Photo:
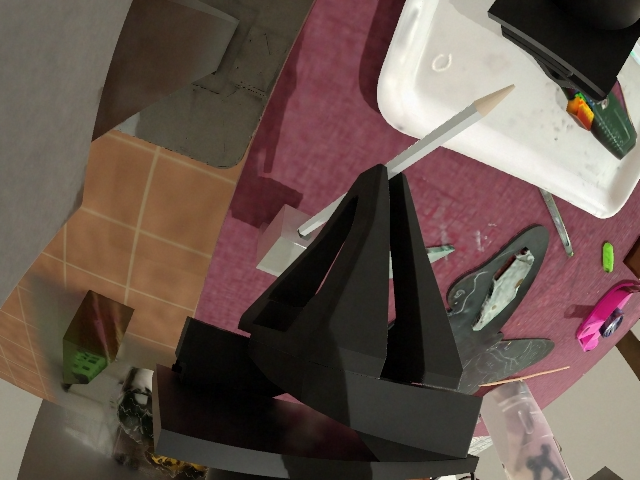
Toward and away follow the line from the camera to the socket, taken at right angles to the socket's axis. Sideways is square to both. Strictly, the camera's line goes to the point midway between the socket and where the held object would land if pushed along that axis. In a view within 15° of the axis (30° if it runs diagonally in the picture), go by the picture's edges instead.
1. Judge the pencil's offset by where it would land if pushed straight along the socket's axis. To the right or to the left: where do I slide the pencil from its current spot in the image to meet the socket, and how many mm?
To the right, 2 mm

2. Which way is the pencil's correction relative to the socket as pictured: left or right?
Right

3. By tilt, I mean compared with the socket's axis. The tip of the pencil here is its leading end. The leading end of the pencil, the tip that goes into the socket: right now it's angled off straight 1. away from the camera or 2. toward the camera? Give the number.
1

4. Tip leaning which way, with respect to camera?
Away from the camera.

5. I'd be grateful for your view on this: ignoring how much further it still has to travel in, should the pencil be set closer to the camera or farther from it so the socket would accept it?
farther

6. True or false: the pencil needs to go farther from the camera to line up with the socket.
True
